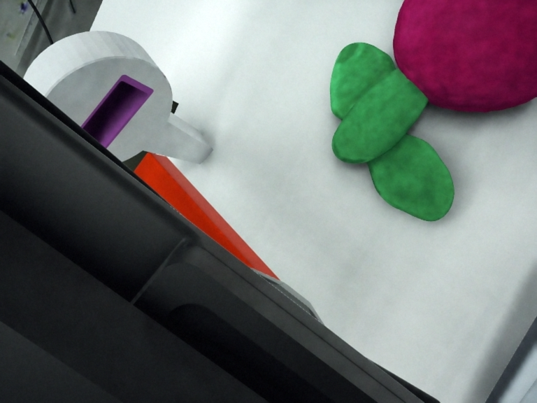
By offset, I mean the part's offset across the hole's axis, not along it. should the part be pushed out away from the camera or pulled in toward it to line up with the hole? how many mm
pulled in toward the camera, 4 mm
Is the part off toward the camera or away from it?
away
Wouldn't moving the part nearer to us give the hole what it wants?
Yes
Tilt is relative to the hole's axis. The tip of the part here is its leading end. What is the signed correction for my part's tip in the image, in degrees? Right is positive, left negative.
7°
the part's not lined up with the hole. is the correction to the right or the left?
to the right
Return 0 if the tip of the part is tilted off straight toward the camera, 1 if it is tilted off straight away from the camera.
0
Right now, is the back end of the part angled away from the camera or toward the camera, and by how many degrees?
Away from the camera, 2 degrees
